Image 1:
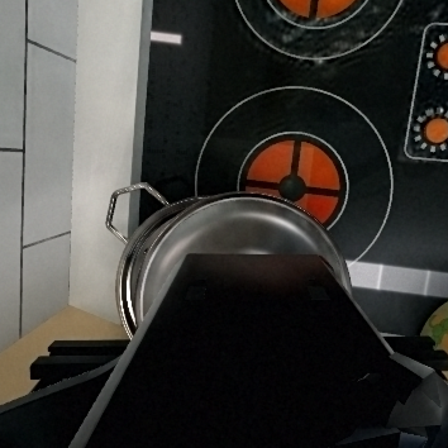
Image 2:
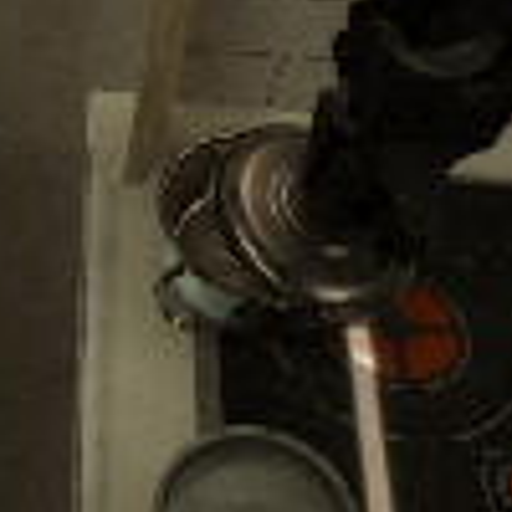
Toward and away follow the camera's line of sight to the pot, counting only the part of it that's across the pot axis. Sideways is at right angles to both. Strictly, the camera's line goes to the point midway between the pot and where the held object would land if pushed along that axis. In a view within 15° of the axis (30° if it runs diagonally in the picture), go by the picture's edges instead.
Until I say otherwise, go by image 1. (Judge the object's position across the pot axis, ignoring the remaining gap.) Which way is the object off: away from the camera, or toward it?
toward

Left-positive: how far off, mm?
-13 mm

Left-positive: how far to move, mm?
13 mm

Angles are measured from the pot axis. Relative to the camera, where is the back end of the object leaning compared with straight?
Toward the camera

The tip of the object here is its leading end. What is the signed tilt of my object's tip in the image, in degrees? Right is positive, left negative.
-2.9°
